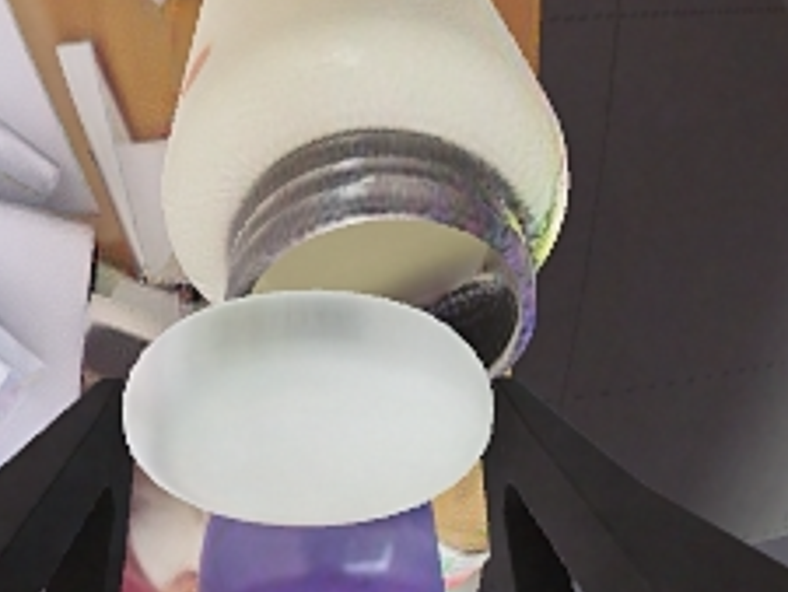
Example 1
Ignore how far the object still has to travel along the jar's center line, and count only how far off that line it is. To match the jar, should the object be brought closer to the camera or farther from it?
Farther

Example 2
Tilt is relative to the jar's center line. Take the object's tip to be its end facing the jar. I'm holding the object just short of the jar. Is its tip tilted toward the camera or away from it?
Toward the camera.

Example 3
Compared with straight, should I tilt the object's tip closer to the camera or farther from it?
Farther from the camera.

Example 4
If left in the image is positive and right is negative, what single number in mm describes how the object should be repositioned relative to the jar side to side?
-12 mm

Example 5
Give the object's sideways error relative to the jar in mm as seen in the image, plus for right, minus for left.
-12 mm

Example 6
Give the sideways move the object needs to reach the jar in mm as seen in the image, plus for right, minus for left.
+12 mm
